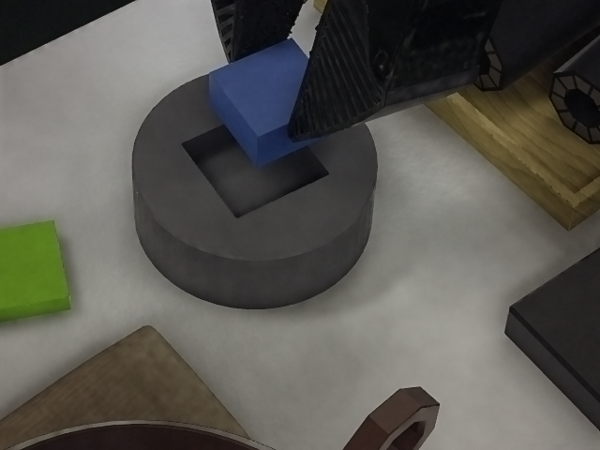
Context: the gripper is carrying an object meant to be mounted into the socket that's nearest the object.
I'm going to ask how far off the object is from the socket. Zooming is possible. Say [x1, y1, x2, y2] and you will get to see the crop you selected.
[190, 0, 520, 330]
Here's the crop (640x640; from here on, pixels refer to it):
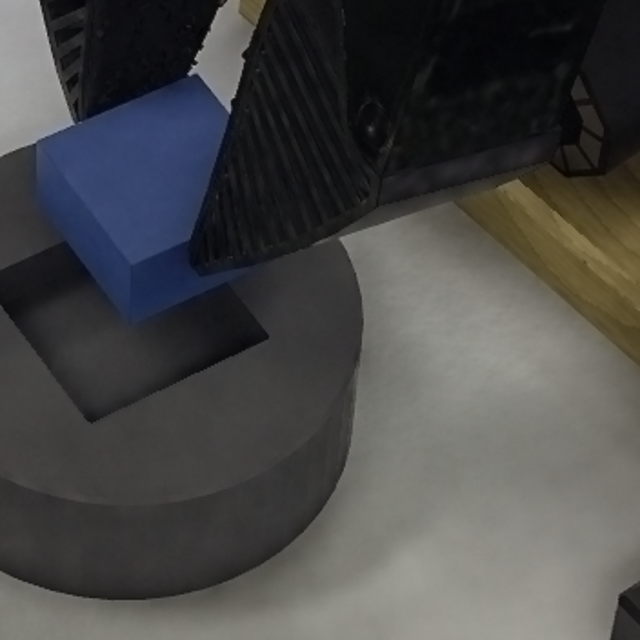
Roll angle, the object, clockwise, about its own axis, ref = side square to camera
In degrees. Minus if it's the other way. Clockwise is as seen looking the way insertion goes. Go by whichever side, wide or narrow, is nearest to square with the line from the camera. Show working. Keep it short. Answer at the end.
Across its lower end, its midline runs from (82, 263) to (242, 193)
Square to the camera, that would run from (69, 224) to (255, 231)
So it's rolled about 32° anticlockwise
=> -32
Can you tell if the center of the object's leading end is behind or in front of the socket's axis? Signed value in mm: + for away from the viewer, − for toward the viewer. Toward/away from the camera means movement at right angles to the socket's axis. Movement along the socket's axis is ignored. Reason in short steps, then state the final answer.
Lower end at (162, 228), socket at (125, 308)
Gap along the axis ≈ 3.2 mm
Pushed straight in, it lands at (162, 243)
Its miss has a component of 65.8 px away from the viewer
Scale that way ≈ 6.06 px/mm
Offset = 65.8 / 6.06 = 10.9 mm
=> +10.9
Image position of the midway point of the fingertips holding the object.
(179, 208)
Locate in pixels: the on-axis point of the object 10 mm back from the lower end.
(164, 176)
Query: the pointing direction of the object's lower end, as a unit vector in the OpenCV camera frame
[-0.03, 0.61, 0.79]
